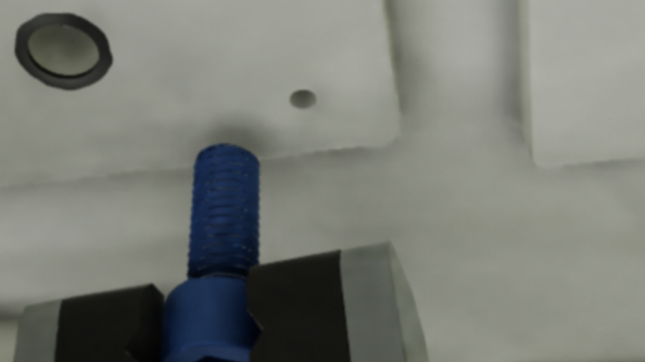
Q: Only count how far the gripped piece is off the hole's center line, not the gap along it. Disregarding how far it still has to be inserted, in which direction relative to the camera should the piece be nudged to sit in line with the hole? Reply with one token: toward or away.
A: toward
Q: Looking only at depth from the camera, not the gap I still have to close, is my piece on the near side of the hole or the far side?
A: It's on the far side.
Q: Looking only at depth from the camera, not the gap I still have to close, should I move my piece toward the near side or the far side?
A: Toward the near side.
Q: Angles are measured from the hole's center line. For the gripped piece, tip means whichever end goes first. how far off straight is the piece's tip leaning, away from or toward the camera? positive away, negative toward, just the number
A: -4°
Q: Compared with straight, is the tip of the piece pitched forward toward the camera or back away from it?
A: The tip is pitched forward toward the camera.
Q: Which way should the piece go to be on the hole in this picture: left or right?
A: left
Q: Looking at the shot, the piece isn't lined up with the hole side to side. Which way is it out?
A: Right
